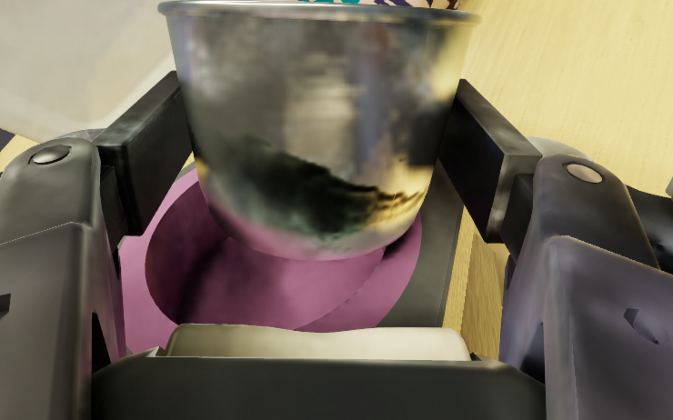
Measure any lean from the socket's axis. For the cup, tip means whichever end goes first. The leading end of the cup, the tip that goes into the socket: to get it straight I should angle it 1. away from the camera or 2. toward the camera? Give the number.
1

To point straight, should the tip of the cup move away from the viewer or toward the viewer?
away

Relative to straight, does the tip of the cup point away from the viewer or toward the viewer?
toward

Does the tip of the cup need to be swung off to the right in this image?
Yes.

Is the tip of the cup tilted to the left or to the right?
The tip is tilted to the left.

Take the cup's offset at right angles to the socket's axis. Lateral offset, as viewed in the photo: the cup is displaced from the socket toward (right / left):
Right

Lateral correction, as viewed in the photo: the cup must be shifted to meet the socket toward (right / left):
Left

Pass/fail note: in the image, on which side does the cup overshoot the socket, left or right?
Right

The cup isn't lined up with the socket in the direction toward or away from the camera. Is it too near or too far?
Too near
